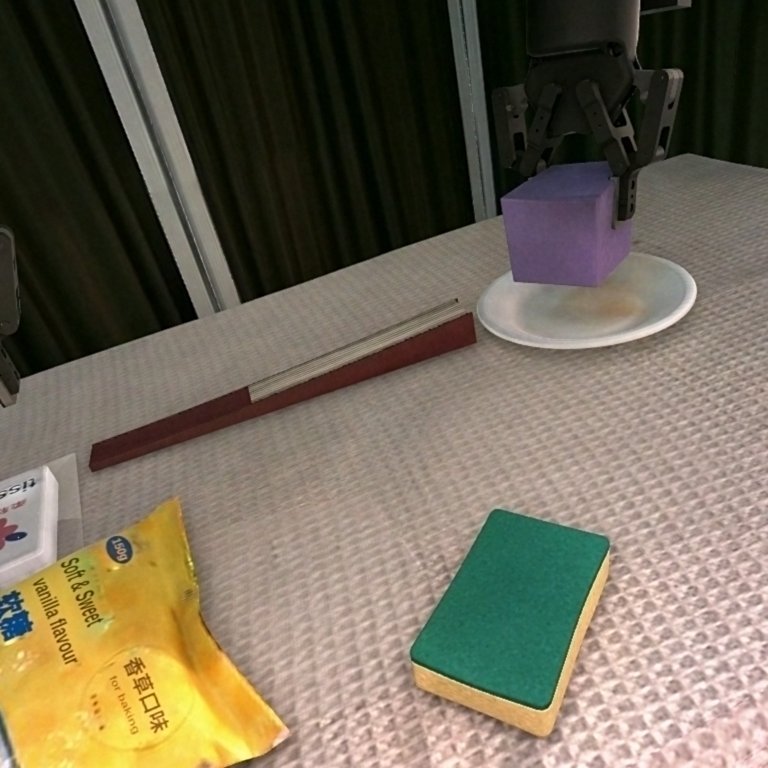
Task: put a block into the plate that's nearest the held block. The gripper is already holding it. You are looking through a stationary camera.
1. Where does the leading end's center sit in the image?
(572, 267)

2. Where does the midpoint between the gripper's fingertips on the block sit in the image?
(576, 222)

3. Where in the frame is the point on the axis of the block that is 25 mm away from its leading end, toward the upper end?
(570, 238)

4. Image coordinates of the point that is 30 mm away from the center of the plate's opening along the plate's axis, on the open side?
(576, 260)

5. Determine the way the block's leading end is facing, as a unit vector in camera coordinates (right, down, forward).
[0.24, 0.79, 0.56]

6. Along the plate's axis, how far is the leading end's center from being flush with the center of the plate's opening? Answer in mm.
28.7 mm

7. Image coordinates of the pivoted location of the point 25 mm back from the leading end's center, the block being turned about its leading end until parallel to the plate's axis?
(571, 237)

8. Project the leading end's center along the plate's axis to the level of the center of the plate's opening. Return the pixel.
(574, 299)

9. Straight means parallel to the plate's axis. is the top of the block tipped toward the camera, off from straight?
yes

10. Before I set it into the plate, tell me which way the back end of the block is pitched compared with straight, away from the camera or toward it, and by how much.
Toward the camera by 2.5°

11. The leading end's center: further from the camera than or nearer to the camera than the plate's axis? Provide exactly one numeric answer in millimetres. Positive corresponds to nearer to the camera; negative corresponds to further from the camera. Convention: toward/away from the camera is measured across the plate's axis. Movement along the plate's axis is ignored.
9.6

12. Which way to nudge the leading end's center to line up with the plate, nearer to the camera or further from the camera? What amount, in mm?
9.6 mm further
